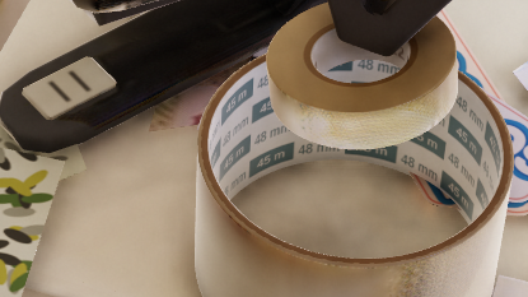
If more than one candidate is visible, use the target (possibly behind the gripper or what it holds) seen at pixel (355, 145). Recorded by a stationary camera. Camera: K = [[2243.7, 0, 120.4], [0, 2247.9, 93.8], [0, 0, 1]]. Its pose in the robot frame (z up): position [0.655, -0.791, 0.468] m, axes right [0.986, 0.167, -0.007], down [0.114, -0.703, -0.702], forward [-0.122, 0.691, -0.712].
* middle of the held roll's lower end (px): (363, 90)
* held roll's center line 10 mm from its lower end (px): (361, 59)
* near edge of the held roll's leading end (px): (356, 150)
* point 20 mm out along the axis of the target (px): (360, 90)
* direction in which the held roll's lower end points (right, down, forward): [0.13, 0.78, 0.61]
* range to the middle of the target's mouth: 58.1 cm
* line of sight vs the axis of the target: 43.6°
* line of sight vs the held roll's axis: 51.6°
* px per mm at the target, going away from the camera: 2.8
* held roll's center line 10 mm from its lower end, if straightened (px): (366, 62)
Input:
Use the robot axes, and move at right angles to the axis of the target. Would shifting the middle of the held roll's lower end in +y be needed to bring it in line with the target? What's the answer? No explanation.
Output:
no
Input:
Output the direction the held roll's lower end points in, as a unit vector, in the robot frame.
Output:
[0.14, -0.10, -0.98]
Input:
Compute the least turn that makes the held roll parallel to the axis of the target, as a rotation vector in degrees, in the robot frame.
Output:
[6, 8, 0]
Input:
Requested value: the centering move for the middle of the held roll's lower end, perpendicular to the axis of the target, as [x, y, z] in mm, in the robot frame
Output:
[-0.7, -1.6, 0.0]
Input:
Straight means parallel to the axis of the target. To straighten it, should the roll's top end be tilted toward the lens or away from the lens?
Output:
Toward the lens, 6.2 degrees.
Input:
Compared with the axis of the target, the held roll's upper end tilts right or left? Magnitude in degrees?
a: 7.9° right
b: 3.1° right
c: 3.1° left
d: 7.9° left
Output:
d
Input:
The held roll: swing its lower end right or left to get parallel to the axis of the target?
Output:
left
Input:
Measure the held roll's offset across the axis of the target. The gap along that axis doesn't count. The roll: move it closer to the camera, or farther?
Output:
Closer
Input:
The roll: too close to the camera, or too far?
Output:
Too far
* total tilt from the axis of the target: 10.1°
